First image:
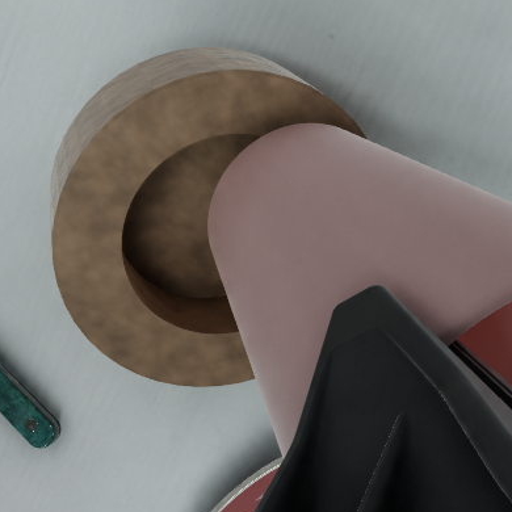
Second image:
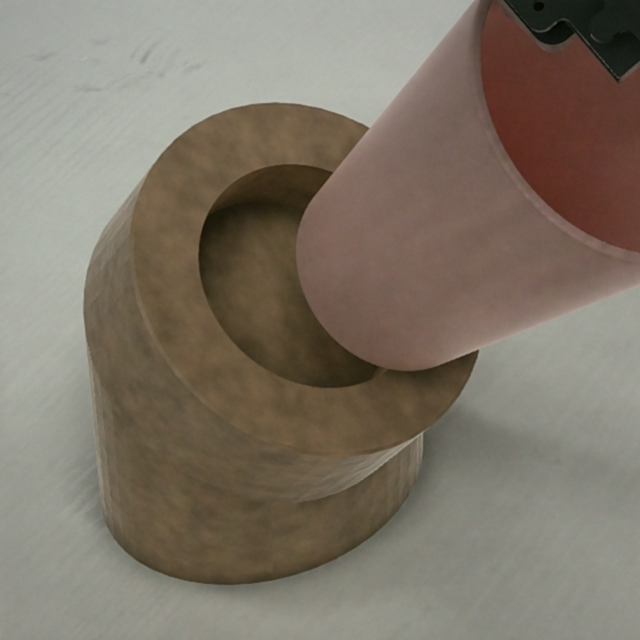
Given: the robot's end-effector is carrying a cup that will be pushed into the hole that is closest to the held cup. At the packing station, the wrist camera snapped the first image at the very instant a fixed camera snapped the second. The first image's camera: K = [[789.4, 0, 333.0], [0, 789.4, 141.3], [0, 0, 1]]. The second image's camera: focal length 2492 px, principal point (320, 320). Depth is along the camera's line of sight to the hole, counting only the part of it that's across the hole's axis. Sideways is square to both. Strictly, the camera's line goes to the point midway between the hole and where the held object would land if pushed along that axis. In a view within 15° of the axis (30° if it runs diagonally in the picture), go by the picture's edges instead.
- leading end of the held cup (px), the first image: (298, 211)
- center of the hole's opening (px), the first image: (232, 237)
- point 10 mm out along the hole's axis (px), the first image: (239, 249)
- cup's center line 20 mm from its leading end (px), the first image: (322, 237)
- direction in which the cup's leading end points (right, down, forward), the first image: [-0.40, -0.31, 0.87]
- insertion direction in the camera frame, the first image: [-0.34, -0.27, 0.90]
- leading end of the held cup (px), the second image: (389, 271)
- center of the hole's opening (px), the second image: (312, 274)
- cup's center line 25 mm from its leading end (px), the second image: (430, 240)
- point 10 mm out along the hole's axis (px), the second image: (326, 260)
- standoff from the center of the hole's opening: 4.2 mm
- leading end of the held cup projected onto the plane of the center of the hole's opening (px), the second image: (383, 276)
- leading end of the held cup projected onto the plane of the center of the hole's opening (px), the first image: (294, 207)

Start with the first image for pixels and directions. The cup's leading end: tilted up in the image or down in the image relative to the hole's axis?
up

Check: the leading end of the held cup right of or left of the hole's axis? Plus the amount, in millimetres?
21.1 mm right

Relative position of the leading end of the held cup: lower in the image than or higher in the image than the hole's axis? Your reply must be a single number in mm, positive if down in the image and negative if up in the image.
-7.4

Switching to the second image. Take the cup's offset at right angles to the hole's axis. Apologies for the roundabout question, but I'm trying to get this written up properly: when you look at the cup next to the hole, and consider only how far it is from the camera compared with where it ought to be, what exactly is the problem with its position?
It's too far from the camera
